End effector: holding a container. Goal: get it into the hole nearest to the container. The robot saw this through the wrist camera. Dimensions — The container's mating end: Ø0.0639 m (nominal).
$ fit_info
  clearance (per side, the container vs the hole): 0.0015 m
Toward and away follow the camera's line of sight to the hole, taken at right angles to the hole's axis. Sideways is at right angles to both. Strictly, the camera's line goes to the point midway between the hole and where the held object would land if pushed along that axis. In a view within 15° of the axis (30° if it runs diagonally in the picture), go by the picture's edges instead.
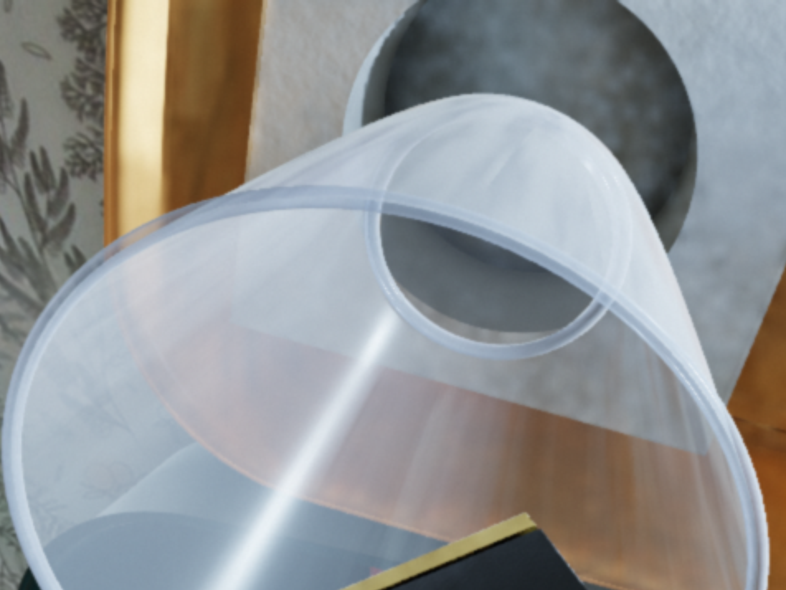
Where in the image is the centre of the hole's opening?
x=514, y=167

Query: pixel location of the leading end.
x=496, y=235

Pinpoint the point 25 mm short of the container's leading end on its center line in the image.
x=474, y=292

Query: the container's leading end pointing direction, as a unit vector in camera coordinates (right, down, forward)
[0.18, -0.56, 0.81]

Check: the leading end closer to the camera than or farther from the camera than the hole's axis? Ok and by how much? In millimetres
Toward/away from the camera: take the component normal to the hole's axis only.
8.8 mm farther

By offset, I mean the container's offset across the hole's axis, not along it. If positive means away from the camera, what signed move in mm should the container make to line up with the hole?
-8.8 mm

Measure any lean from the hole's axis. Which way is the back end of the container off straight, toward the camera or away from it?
Away from the camera, by 3°.
